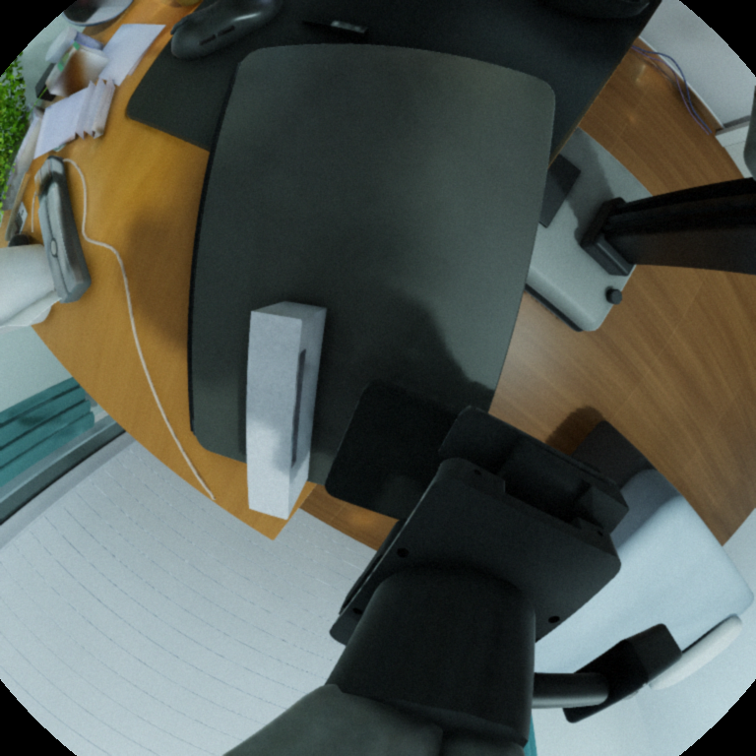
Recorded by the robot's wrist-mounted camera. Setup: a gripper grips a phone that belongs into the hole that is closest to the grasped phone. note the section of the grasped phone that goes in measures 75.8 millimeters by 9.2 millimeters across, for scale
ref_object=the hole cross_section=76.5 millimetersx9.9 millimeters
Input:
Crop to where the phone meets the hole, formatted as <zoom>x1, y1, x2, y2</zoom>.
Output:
<zoom>250, 290, 490, 530</zoom>
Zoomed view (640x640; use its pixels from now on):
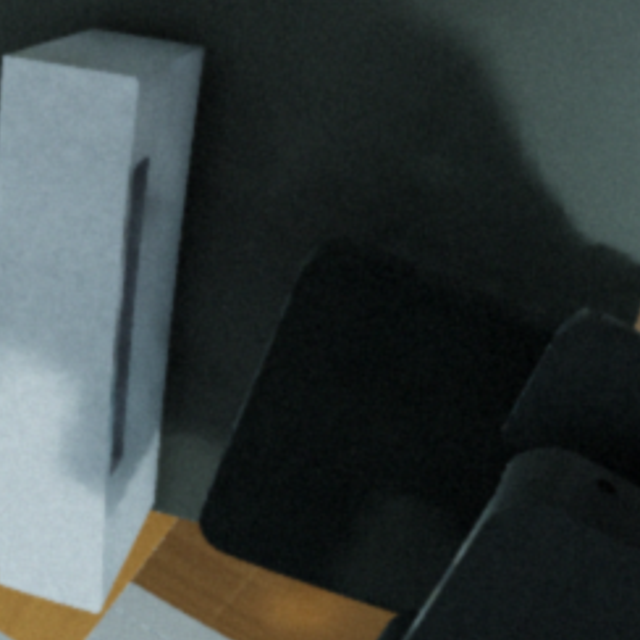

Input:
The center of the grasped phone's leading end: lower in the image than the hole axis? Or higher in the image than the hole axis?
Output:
Lower

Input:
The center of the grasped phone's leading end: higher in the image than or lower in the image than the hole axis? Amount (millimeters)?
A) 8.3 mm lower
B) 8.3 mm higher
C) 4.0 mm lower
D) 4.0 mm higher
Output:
A

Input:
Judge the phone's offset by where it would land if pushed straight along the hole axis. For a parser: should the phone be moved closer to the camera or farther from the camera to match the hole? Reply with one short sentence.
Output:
It should be moved farther from the camera.

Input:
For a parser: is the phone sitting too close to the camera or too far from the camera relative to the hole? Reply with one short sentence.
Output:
It is too close to the camera.

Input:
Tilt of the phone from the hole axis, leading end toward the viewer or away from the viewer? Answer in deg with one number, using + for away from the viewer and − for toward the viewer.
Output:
-8

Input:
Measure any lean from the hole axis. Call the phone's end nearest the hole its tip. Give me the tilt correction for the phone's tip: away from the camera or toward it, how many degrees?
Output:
Away from the camera, 8°

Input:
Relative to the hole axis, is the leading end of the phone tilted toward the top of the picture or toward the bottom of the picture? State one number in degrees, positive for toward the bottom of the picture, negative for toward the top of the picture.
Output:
-10

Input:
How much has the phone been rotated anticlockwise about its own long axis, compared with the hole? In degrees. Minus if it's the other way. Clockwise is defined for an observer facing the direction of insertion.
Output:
0

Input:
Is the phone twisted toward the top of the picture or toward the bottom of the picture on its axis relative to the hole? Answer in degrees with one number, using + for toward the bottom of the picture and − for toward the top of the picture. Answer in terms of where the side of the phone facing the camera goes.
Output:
0
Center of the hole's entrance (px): (126, 327)
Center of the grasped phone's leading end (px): (247, 395)
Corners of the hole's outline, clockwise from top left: (134, 166), (149, 154), (122, 457), (109, 479)
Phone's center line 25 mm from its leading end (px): (363, 440)
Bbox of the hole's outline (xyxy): [109, 154, 149, 479]
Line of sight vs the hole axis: 75 degrees
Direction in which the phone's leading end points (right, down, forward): [-0.92, -0.38, -0.07]
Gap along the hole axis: 31.1 mm
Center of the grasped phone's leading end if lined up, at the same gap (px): (262, 357)
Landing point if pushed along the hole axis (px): (100, 361)
